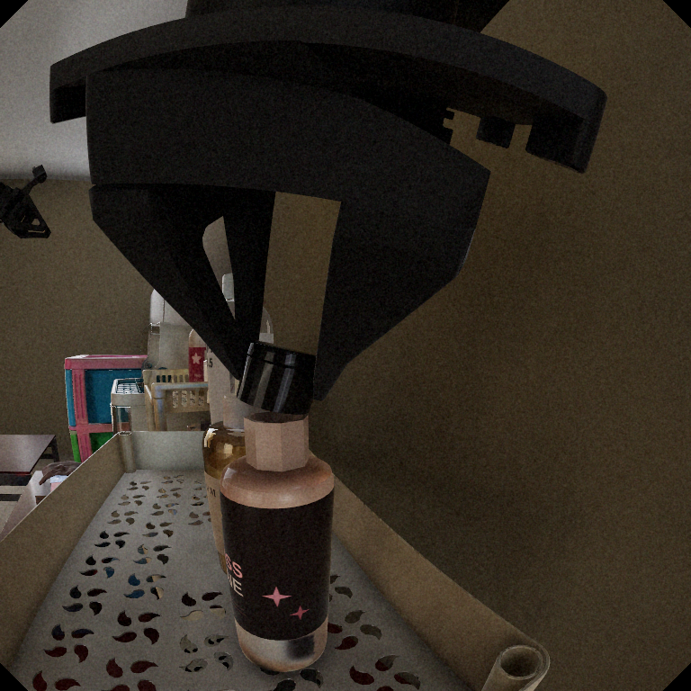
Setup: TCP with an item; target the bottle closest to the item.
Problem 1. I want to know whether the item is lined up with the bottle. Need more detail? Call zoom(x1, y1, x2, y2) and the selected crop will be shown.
zoom(220, 340, 350, 470)
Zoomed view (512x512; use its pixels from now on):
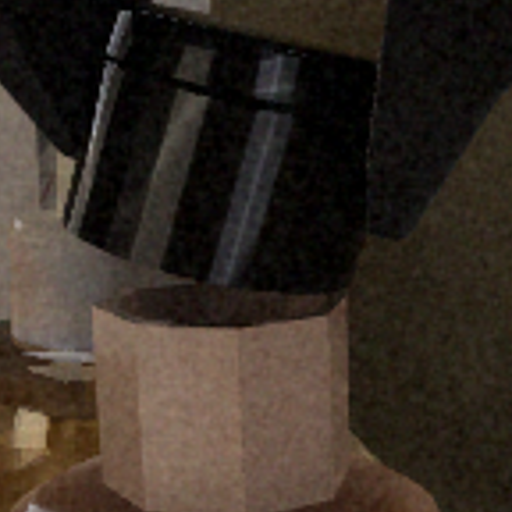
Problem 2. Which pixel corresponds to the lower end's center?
(210, 247)
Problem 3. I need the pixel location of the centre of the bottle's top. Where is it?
(220, 299)
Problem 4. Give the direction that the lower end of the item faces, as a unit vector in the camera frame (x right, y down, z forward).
[-0.22, 0.98, -0.01]
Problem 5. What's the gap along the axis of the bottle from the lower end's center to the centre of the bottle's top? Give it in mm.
3.9 mm
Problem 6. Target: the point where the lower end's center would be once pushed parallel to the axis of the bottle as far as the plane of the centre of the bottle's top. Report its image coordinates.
(211, 290)
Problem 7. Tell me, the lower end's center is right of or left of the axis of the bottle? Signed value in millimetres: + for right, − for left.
-0.8
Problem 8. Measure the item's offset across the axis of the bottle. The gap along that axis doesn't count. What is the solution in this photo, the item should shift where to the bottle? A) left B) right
B
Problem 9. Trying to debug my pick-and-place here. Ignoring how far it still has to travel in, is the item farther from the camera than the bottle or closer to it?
Farther
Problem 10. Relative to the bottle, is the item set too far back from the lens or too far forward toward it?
Too far back from the lens, 4.0 mm.
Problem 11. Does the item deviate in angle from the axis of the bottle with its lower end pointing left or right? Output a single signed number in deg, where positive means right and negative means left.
-12
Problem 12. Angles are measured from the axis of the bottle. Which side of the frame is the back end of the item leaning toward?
Right
